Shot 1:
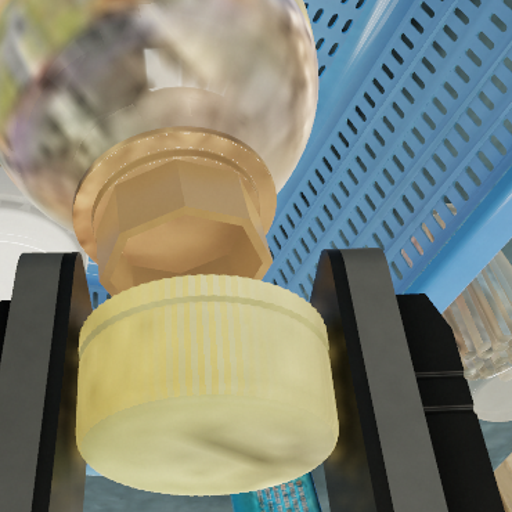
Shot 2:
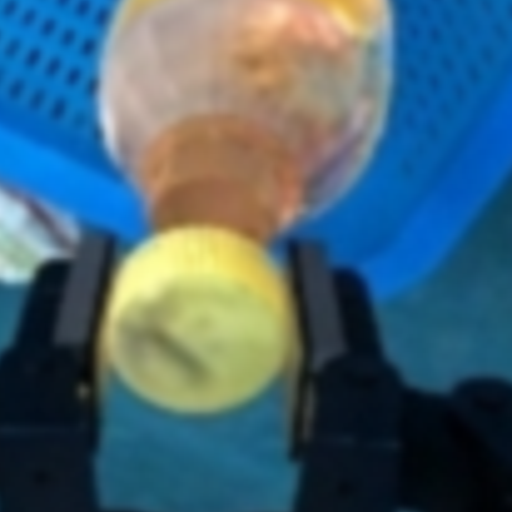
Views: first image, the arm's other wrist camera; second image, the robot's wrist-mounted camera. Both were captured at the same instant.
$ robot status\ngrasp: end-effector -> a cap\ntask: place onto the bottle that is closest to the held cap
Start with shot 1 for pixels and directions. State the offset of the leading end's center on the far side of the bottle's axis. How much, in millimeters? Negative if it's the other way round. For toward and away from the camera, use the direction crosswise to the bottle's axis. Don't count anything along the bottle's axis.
-5
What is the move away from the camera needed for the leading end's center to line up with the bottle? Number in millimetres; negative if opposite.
+5
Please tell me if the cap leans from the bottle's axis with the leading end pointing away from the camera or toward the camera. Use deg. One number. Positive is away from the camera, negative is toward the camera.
-7
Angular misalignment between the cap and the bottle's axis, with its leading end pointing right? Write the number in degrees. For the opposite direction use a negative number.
+8
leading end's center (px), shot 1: [203, 344]
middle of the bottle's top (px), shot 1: [187, 271]
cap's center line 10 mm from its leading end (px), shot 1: [205, 419]
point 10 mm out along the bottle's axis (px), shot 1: [197, 324]
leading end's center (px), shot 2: [199, 301]
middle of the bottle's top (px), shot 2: [211, 224]
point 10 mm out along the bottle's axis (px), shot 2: [204, 257]
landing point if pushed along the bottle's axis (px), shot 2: [211, 243]
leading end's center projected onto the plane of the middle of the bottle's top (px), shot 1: [185, 249]
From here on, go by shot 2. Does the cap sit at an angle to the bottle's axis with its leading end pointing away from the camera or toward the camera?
away
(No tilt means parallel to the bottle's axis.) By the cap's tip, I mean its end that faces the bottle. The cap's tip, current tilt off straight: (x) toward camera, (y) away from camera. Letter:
y
